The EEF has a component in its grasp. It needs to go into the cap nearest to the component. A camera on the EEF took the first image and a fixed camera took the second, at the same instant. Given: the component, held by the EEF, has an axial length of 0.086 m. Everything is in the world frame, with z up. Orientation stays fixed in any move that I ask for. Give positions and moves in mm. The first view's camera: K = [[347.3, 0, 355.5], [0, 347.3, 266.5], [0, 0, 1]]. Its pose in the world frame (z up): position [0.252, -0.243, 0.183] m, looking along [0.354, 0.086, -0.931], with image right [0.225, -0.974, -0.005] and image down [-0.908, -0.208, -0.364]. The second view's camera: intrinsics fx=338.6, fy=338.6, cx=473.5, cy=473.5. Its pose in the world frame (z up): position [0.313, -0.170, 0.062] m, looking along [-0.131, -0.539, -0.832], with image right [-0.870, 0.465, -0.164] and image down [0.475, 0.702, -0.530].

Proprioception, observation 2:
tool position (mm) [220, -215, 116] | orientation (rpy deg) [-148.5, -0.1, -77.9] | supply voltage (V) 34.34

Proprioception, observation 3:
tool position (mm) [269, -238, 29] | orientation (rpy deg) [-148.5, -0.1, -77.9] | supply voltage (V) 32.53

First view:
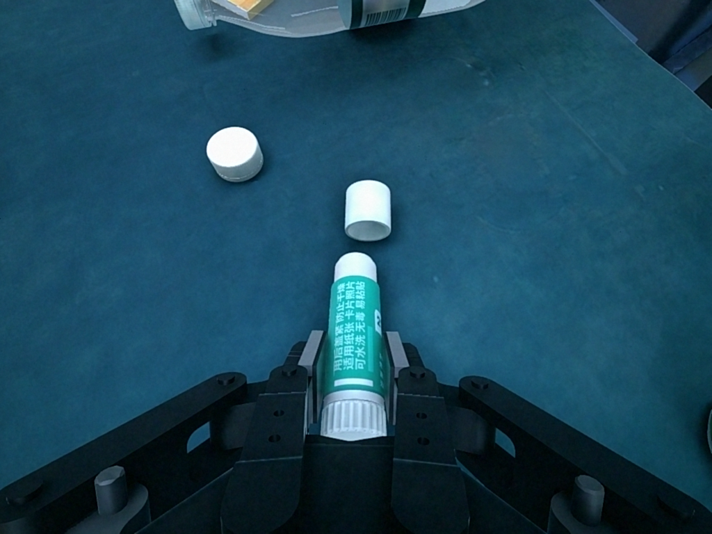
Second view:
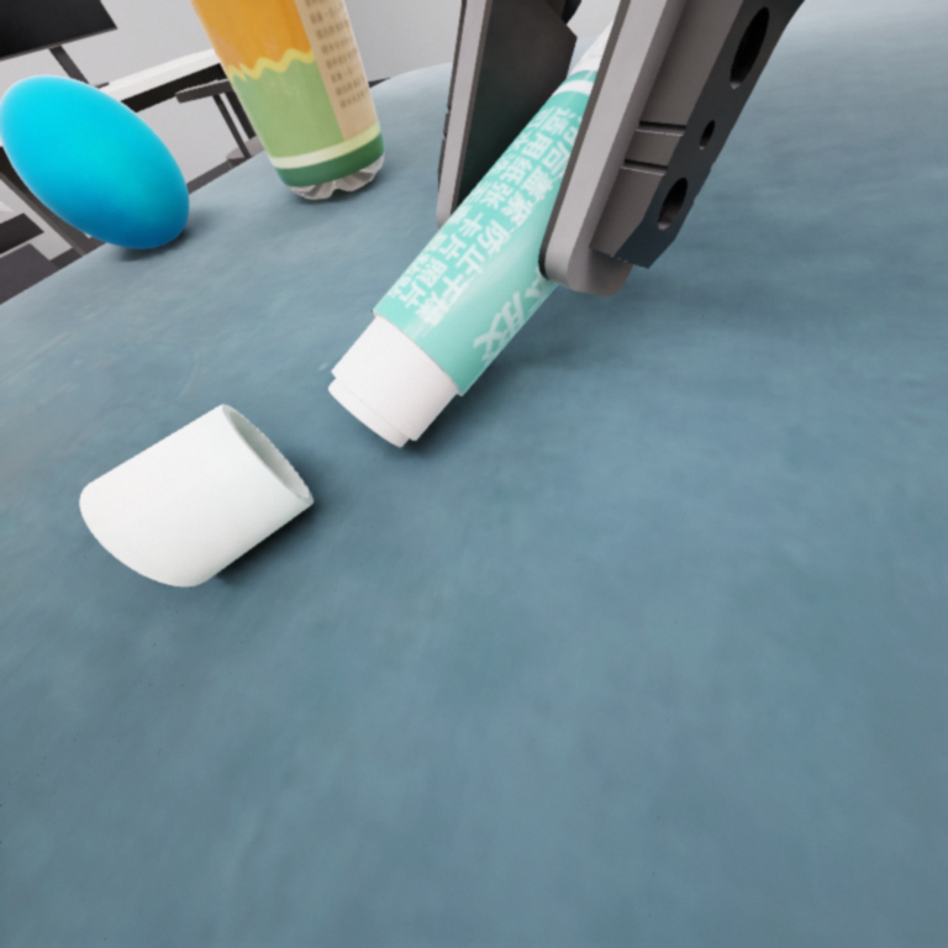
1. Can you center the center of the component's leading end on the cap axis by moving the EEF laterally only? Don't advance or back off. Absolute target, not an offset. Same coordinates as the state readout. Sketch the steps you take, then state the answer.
Now at [269, -238, 29]
Move by [1, -6, 0]
x: 269 + 1 = 270
y: -238 - 6 = -244
z: 29 + 0 = 29
Answer: [270, -244, 29]
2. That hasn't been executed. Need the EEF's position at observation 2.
[220, -215, 116]
